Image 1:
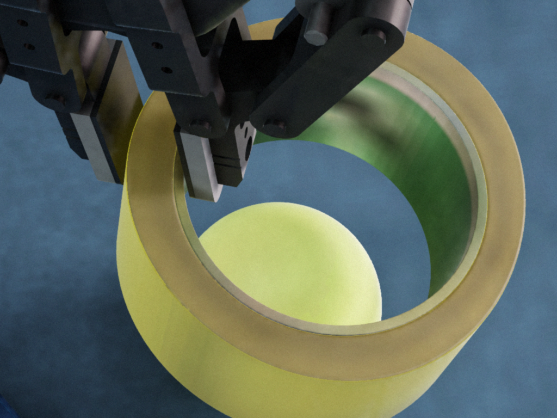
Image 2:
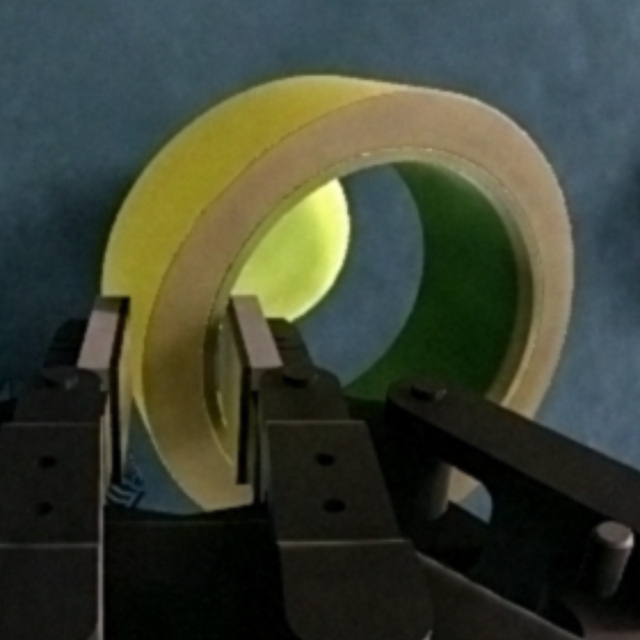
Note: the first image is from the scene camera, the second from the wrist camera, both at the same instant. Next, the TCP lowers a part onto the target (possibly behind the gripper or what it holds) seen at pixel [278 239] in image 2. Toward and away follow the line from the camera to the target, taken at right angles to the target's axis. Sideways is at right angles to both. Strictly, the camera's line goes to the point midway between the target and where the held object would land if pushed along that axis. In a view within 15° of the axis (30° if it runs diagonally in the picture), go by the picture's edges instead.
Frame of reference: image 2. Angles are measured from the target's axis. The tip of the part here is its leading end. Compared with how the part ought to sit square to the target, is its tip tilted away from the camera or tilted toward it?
Toward it

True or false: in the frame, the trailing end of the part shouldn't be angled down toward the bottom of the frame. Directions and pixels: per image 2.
True

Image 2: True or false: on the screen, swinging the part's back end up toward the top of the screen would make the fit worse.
False

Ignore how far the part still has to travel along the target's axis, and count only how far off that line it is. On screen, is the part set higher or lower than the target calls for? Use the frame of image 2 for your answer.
lower

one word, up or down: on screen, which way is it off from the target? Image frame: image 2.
down

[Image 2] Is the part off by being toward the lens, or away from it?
Away from the lens, 5 mm.

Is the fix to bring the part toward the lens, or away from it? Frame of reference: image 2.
Toward the lens, 5 mm.

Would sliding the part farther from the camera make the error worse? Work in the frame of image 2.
Yes
